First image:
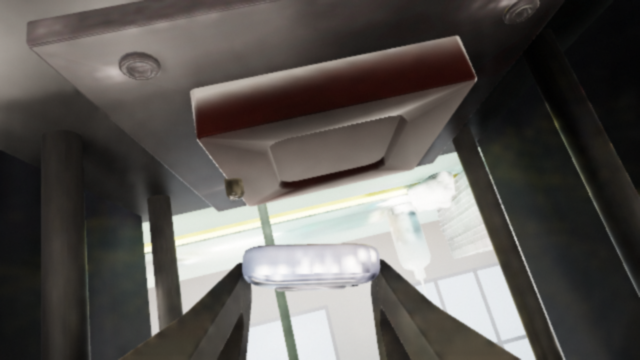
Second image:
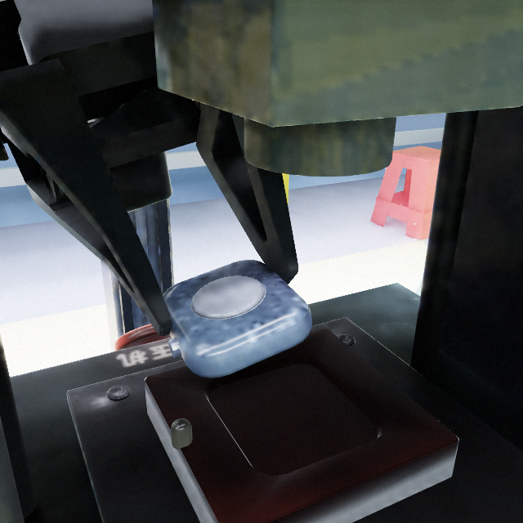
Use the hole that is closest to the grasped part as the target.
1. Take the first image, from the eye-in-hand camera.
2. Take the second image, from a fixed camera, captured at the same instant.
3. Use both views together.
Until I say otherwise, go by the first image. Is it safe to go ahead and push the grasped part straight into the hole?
Not yet. Tilt the grasped part's rear end 12° to the right, pivoting on its leading end. Shift the grasped part 16.5 mm to the right and 8.1 mm further from the camera. Then guide it straight in.
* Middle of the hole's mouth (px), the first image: (336, 158)
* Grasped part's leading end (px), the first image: (310, 253)
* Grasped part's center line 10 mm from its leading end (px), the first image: (310, 285)
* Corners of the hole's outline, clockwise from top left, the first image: (261, 143), (414, 110), (386, 168), (280, 192)
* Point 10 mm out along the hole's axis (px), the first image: (342, 183)
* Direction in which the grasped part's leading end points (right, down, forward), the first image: [-0.03, -0.95, 0.31]
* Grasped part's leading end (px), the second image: (234, 324)
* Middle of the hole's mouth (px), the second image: (290, 405)
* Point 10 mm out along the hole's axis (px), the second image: (291, 380)
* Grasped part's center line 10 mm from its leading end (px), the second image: (228, 297)
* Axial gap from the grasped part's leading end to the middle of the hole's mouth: 32.3 mm
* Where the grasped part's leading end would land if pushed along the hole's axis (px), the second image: (235, 408)
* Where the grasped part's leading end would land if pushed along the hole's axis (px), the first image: (289, 161)
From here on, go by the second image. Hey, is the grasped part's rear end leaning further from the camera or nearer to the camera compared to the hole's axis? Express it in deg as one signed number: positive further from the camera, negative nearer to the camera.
-6
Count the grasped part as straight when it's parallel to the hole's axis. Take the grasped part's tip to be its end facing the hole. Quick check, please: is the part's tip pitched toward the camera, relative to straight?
No
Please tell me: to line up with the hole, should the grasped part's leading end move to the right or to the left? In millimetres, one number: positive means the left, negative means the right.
-18.3
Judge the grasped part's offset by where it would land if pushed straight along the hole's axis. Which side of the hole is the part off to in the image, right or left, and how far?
Left, 18.3 mm
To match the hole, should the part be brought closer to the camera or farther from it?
Farther
